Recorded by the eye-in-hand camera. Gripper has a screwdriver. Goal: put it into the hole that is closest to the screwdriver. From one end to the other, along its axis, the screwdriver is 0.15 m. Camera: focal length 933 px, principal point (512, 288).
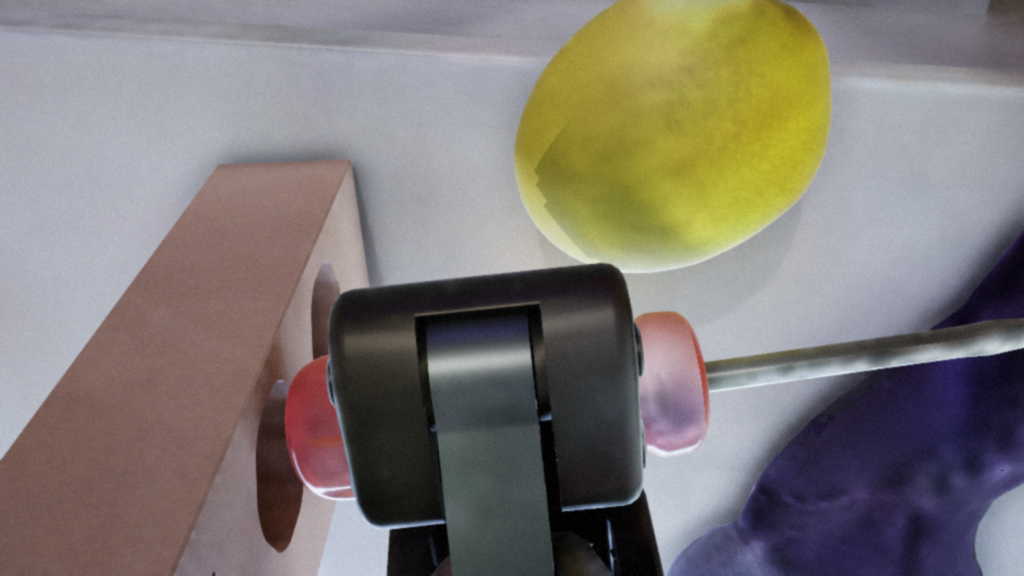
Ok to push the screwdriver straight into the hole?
No. Tilt the screwdriver's tail end 6° toward the bottom of the picture, pivoting on its leading end. Move the screwdriver 6.4 mm toward the bottom of the picture and 1.8 mm to the far side. Then guide it straight in.
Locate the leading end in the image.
(292, 432)
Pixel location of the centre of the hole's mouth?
(282, 465)
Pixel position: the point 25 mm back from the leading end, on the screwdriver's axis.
(416, 416)
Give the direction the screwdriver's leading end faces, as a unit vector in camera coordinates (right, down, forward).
[-0.99, 0.14, 0.03]
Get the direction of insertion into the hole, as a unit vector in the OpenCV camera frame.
[-1.00, 0.03, 0.04]
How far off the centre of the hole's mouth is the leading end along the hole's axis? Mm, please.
2.6 mm
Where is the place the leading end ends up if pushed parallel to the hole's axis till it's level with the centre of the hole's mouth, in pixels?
(279, 433)
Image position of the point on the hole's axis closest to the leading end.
(295, 464)
